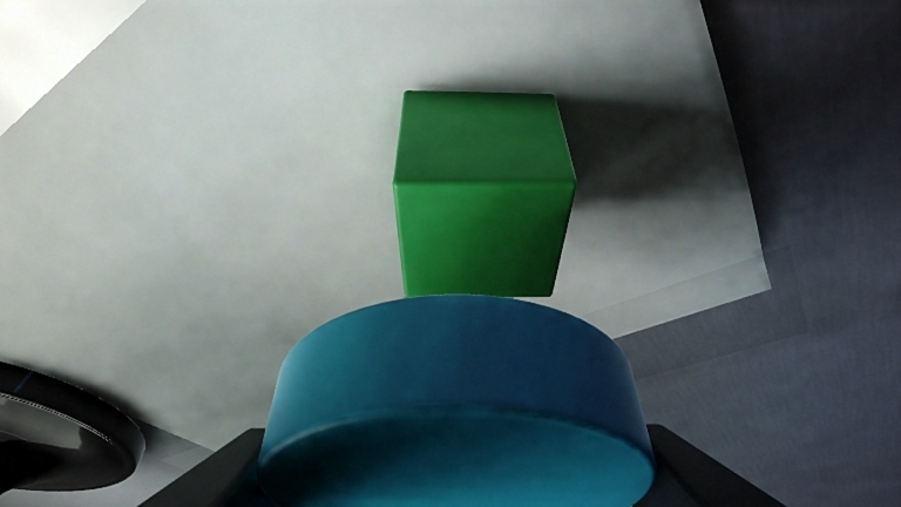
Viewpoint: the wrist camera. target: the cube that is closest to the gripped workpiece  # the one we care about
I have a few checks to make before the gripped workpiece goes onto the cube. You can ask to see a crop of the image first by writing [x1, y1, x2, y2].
[220, 7, 720, 507]
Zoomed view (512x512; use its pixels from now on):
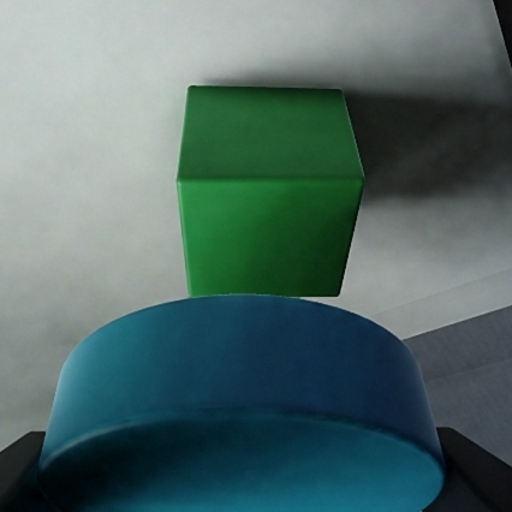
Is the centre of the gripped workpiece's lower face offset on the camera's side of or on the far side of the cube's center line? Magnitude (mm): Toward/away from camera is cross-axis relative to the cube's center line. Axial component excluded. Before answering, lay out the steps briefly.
Leading end at [240, 397], cube at [267, 246]
Gap along the axis ≈ 19.9 mm
Pushed straight on, it lands at [240, 292]
Its miss has a component of 44.5 px away from the camera
Scale that way ≈ 3.97 px/mm
Offset = 44.5 / 3.97 = 11.2 mm
Answer: 11.2 mm to the far side
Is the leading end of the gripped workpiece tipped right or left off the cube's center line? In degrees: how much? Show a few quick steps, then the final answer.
Leading end at [240, 397]
10 mm back along its center line: [241, 465]
If it were straight, that would be at [240, 465]
The difference has a component of 0.3 px right
At about 7.4 px/mm, that's 0.3 / 7.4 = 0.0 mm
Its rear end leans asin(0.0 / 10) = 0° that way
Answer: 0°
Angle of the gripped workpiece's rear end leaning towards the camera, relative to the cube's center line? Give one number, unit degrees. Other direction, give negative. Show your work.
If it were straight, the gripped workpiece would be seen about 62° from end-on
It's seen about 64° from end-on
Its rear end leans 64 - 62 = 2° away from the camera, so its leading end points towards the camera
Answer: -2
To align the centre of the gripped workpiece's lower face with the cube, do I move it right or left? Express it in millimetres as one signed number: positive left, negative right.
-4.7
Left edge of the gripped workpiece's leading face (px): [67, 400]
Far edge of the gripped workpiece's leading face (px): [245, 461]
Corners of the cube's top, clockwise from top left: [173, 178], [369, 178], [341, 300], [186, 299]
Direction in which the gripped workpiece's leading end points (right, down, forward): [0.00, -0.75, 0.67]
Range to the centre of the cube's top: 8.4 cm
